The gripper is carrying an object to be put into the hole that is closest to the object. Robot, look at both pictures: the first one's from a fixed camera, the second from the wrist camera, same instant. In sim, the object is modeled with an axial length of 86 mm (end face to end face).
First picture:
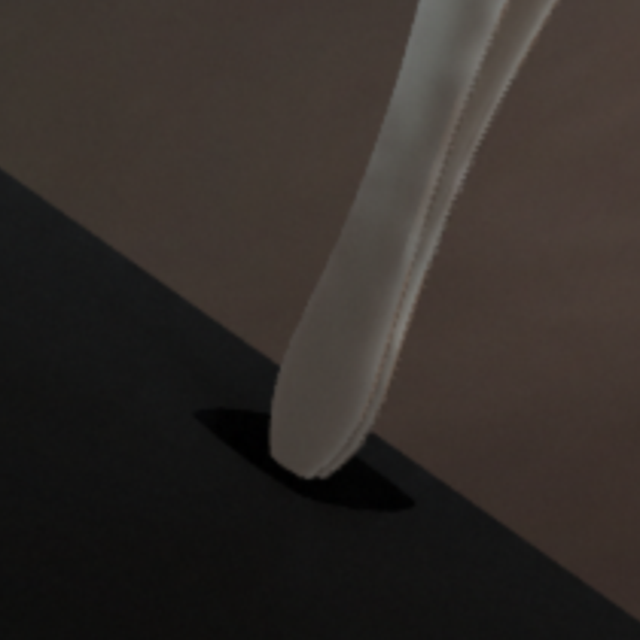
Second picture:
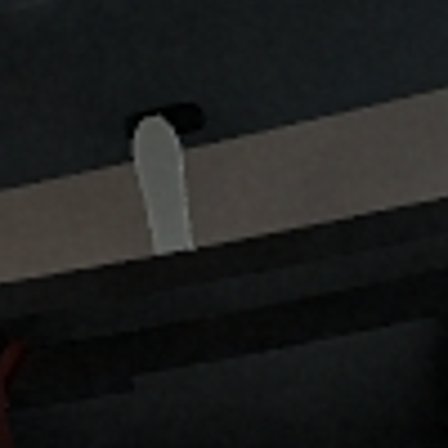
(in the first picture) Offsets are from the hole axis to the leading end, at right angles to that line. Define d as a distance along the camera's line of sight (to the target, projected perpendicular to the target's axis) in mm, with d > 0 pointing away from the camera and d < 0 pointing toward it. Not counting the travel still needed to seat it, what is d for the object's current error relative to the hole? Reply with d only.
-2.3
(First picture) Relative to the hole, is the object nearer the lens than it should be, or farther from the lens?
Nearer
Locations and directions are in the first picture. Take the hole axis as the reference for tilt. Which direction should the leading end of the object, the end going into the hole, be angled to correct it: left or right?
left
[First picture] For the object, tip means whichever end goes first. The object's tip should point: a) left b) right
a
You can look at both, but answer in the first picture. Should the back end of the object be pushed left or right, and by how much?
Right, 4°
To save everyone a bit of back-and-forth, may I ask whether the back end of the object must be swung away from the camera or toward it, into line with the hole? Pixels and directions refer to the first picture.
Away
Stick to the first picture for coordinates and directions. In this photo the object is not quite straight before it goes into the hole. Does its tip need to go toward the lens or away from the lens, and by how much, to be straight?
Toward the lens, 2°
